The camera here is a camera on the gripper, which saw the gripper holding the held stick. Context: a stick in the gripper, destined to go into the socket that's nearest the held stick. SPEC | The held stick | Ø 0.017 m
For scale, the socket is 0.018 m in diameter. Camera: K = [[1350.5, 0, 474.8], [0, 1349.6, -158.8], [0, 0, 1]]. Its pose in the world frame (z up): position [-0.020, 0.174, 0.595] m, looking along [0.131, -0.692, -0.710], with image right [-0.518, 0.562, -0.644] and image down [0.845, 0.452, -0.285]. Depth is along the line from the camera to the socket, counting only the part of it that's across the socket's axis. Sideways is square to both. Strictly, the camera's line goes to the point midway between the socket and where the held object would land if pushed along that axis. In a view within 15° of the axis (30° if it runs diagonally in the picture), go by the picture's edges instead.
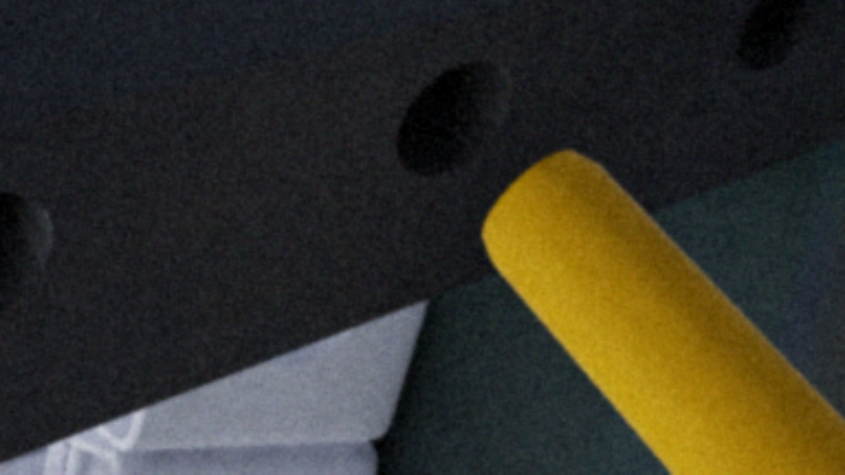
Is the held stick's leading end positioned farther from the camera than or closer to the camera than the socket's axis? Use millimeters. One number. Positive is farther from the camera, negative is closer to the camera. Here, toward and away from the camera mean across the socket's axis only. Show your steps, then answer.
Leading end at [531, 197], socket at [455, 119]
Gap along the axis ≈ 17.8 mm
Pushed straight in, it lands at [449, 109]
Its miss has a component of 11.0 px closer to the camera
Scale that way ≈ 4.66 px/mm
Offset = 11.0 / 4.66 = 2.4 mm
Answer: -2.4
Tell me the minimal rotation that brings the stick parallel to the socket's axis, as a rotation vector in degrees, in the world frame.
[11, 0, 5]
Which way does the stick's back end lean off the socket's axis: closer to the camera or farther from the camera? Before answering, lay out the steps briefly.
If it were straight, the stick would be seen about 58° from end-on
It's seen about 70° from end-on
Its back end leans 70 - 58 = 12° farther from the camera, so its leading end points closer to the camera
Answer: Farther
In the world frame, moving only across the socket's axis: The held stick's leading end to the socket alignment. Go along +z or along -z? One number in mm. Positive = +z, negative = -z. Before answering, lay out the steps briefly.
Move right ≈ -0.2 mm, along [-0.93, 0.00, -0.38]
Move farther from the camera ≈ 2.4 mm, along [0.38, 0.00, -0.93]
z: -0.2 × -0.38 + 2.4 × -0.93 = -2.2 mm
Answer: -2.2
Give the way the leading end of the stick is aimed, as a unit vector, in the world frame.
[-0.09, -0.98, 0.18]
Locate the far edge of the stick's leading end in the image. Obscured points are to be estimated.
[547, 214]
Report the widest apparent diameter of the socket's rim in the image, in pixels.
140
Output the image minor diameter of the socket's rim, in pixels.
83
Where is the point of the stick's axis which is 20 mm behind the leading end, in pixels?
[646, 325]
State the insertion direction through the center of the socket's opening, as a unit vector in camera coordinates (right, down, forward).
[-0.56, -0.45, 0.69]
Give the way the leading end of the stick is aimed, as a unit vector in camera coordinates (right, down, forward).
[-0.62, -0.57, 0.54]
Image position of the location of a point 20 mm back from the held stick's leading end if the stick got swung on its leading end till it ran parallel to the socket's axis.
[639, 313]
